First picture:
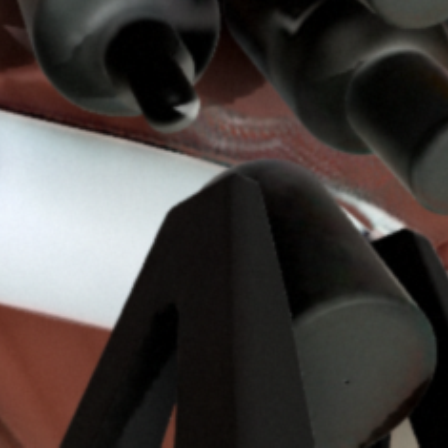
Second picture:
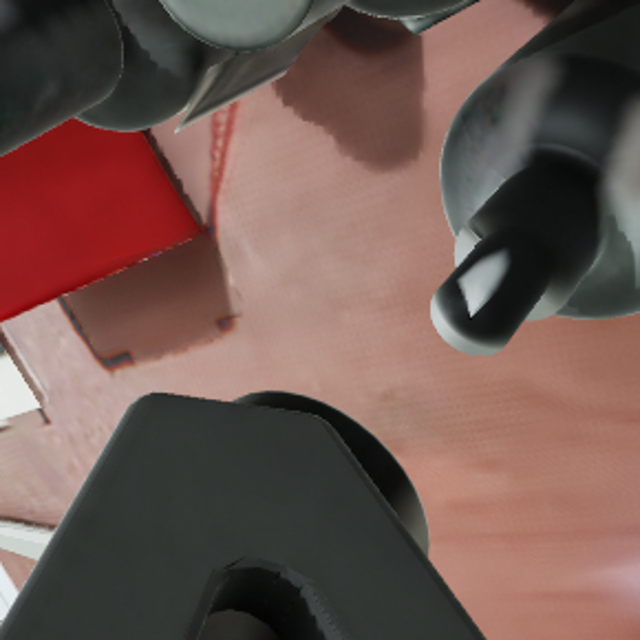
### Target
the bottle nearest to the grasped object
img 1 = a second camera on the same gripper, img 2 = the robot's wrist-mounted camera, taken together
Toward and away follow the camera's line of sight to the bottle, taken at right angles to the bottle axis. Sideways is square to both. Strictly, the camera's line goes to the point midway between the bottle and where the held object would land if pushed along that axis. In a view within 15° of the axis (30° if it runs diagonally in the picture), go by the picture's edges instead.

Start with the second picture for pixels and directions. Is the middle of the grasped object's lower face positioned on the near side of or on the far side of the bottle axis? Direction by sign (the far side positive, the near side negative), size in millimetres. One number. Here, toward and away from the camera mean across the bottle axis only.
-2.3
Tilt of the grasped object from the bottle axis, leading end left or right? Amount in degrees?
right, 1 degree
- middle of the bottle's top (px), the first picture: x=171, y=107
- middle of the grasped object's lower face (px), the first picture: x=254, y=228
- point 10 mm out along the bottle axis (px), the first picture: x=188, y=137
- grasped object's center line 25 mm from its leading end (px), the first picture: x=333, y=361
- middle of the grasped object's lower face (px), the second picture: x=315, y=497
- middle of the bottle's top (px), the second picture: x=470, y=318
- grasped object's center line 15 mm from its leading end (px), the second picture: x=209, y=623
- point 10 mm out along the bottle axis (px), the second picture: x=429, y=368
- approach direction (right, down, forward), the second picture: [0.52, -0.43, 0.74]
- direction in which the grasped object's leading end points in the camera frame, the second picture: [0.53, -0.42, 0.74]
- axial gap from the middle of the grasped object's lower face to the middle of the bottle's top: 33.3 mm
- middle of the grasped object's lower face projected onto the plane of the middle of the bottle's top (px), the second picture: x=476, y=301
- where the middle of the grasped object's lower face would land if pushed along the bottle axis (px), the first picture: x=185, y=110
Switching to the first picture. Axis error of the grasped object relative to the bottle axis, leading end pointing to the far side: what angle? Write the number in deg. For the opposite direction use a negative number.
0
